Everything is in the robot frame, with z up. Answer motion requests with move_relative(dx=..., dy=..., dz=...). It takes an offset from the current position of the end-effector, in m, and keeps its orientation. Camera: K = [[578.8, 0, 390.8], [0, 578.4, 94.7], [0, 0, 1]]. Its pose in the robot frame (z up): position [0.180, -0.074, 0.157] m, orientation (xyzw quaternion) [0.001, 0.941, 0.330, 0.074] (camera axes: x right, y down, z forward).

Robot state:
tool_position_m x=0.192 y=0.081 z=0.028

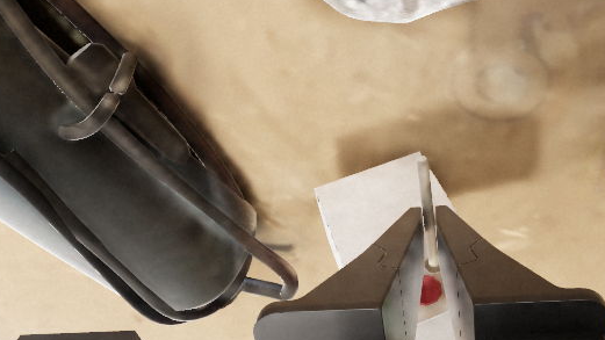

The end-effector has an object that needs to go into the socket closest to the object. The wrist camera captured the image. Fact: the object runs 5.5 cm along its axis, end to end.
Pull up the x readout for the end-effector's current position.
0.192 m
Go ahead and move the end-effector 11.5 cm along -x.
move_relative(dx=-0.115, dy=0.000, dz=0.000)
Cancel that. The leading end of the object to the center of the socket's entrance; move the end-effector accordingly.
move_relative(dx=0.003, dy=0.011, dz=0.002)
